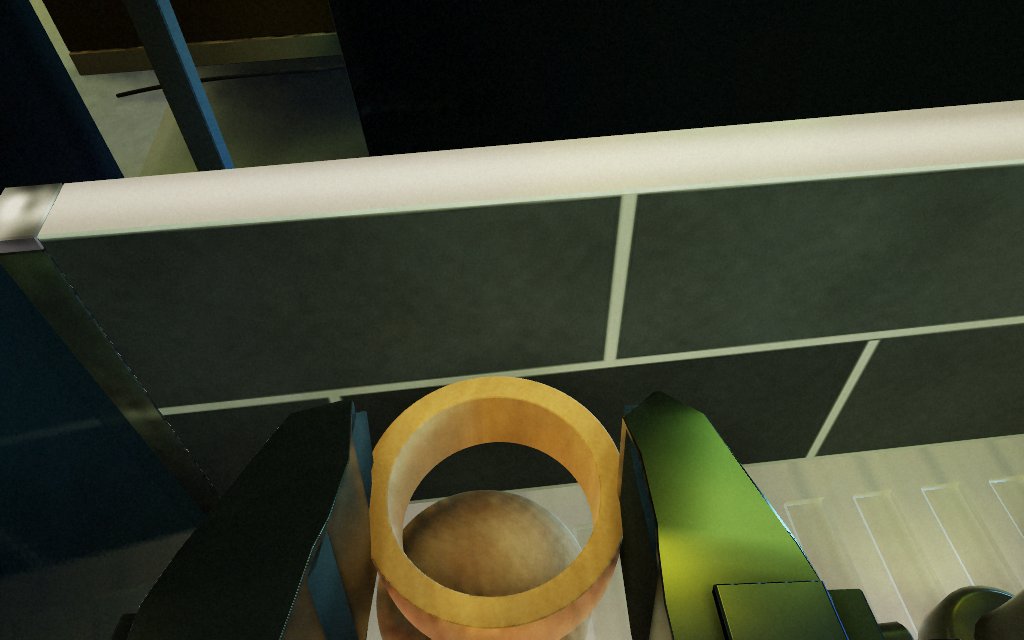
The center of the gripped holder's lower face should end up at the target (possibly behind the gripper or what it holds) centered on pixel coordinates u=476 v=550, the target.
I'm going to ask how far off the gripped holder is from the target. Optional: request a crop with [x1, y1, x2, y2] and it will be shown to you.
[270, 220, 690, 640]
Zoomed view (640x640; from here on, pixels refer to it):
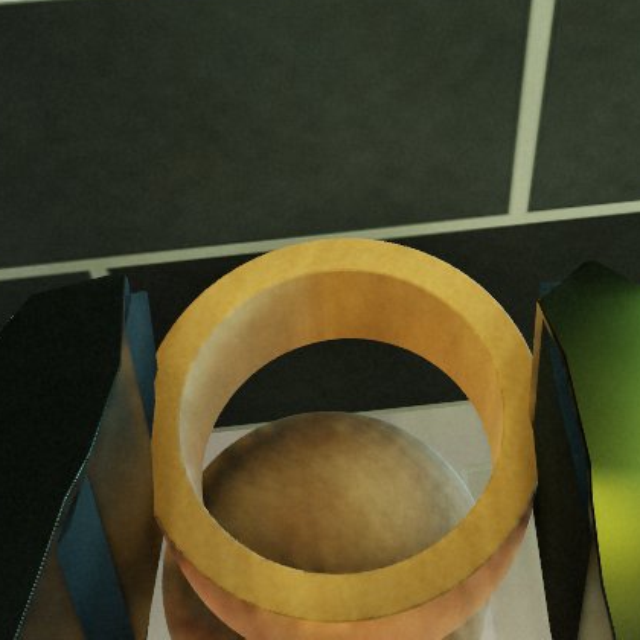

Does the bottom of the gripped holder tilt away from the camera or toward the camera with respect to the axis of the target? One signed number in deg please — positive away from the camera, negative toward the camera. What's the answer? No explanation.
3

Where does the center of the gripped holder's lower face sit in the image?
x=347, y=467

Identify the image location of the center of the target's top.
x=314, y=504

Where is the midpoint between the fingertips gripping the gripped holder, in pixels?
x=338, y=323

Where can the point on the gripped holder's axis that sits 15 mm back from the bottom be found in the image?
x=341, y=409

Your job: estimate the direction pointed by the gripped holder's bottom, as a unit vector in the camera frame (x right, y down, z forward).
[0.02, 0.62, 0.78]

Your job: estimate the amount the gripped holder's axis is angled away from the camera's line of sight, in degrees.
22°

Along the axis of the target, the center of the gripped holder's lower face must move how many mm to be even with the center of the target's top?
8 mm

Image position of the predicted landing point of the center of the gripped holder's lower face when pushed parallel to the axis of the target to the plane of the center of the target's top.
x=350, y=497
